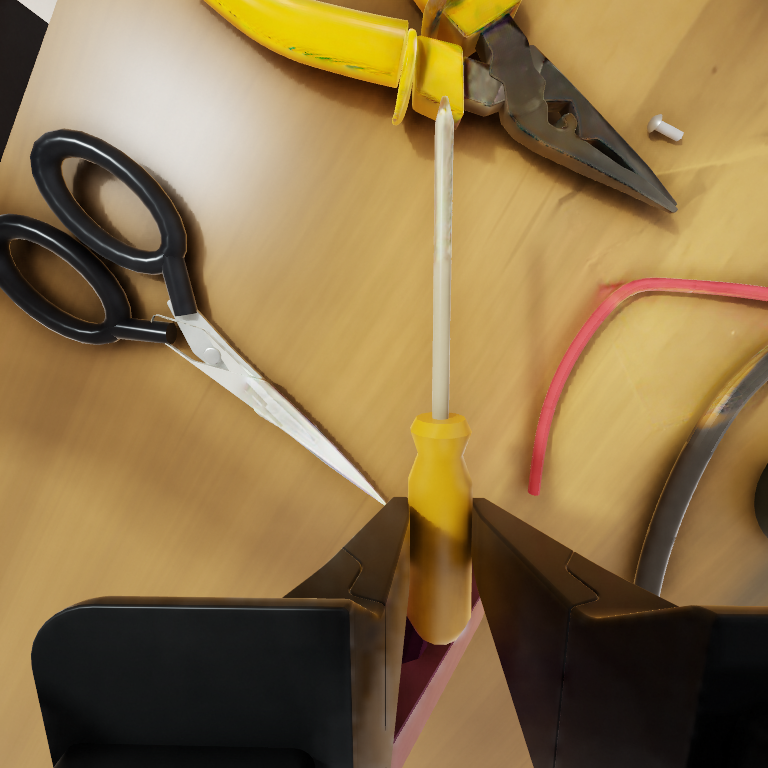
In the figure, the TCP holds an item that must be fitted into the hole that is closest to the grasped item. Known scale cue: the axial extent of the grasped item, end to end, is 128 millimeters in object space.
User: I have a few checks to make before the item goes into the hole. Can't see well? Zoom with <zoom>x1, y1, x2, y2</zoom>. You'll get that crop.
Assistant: <zoom>240, 370, 600, 730</zoom>
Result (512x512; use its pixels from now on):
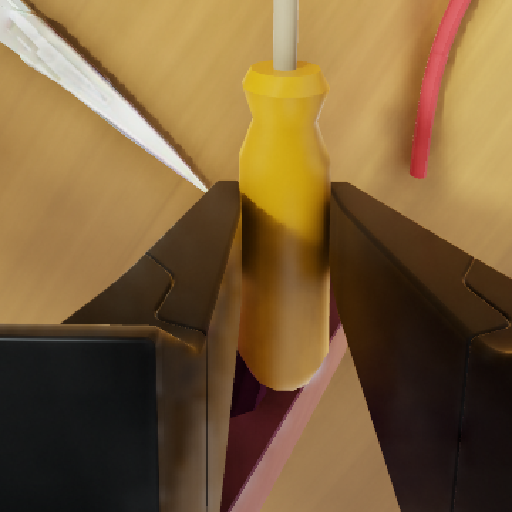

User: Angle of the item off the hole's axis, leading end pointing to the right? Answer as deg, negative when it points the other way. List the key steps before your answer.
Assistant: Leading end at [281, 370]
50 mm back along its center line: [284, 113]
If it were straight, that would be at [353, 126]
The difference has a component of 69.7 px to the left
At about 6.07 px/mm, that's 69.7 / 6.07 = 11.5 mm
Its back end leans asin(11.5 / 50) = 13° that way, so its leading end points to the right
So: 13

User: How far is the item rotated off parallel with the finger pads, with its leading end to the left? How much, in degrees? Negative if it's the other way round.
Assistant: 0
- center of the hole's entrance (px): [217, 371]
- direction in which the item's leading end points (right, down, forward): [0.01, 0.99, 0.17]
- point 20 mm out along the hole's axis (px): [241, 282]
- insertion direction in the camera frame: [-0.21, 0.95, 0.23]
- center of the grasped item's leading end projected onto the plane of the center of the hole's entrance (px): [275, 391]
